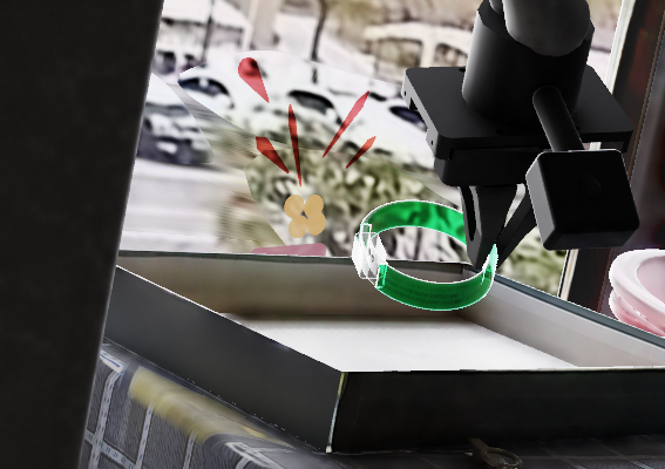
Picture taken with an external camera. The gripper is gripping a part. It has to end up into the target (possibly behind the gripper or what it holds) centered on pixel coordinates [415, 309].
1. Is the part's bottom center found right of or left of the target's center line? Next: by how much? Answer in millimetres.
Left, 1 mm

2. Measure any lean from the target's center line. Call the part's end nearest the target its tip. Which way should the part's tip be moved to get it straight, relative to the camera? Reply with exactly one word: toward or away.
toward

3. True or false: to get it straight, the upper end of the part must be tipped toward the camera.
False

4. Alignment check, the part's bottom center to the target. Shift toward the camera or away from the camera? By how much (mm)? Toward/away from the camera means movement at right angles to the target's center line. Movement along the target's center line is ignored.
Hard to tell from this view: somewhere between 0 mm and 14 mm away. I'd look again from closer, or from another side.

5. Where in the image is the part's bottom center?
(423, 265)

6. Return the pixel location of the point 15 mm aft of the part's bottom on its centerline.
(428, 242)

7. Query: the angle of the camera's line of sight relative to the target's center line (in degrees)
79°

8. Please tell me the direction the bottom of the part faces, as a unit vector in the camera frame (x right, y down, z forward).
[-0.12, 0.81, 0.57]

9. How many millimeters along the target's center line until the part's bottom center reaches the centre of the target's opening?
24 mm

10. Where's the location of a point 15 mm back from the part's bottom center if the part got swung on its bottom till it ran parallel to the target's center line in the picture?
(429, 237)

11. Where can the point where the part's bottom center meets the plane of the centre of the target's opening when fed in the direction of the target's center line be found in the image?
(414, 309)
